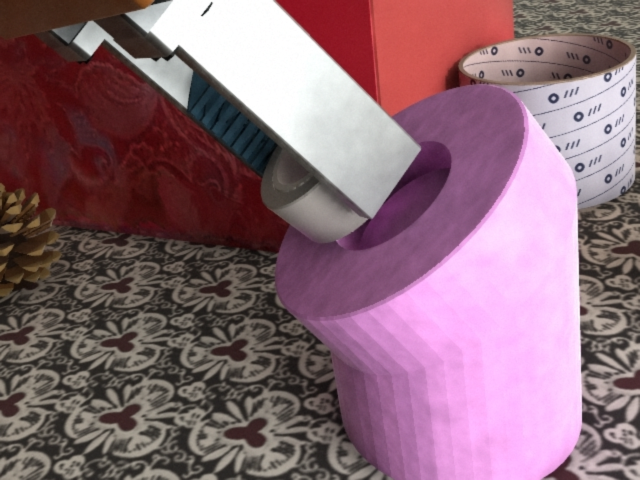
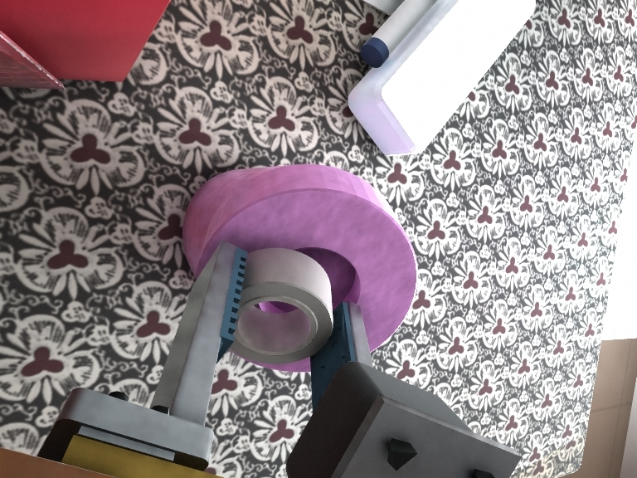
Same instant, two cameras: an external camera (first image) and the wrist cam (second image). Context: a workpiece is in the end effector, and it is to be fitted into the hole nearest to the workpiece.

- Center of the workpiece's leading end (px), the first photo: [353, 185]
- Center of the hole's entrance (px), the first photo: [390, 194]
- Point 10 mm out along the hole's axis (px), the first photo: [369, 170]
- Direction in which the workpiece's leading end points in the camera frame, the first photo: [0.71, 0.53, 0.47]
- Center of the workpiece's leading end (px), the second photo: [277, 289]
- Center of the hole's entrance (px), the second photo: [309, 292]
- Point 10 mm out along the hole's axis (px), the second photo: [311, 308]
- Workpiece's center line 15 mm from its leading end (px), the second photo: [275, 319]
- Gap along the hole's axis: 4 mm
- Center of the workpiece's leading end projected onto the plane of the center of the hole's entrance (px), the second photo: [277, 283]
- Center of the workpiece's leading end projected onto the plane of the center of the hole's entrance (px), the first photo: [362, 195]
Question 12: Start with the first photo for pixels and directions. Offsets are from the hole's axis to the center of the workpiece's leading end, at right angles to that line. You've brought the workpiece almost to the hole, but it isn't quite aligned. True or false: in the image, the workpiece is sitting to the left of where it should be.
True
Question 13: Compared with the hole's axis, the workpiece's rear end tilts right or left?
Left
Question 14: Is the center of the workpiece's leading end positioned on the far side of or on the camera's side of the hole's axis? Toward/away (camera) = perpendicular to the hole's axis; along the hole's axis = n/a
Far side
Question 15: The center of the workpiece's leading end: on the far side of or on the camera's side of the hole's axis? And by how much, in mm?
Far side, 12 mm
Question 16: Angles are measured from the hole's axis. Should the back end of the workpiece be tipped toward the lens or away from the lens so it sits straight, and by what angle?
Away from the lens, 2.4°
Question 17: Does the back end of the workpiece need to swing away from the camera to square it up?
Yes
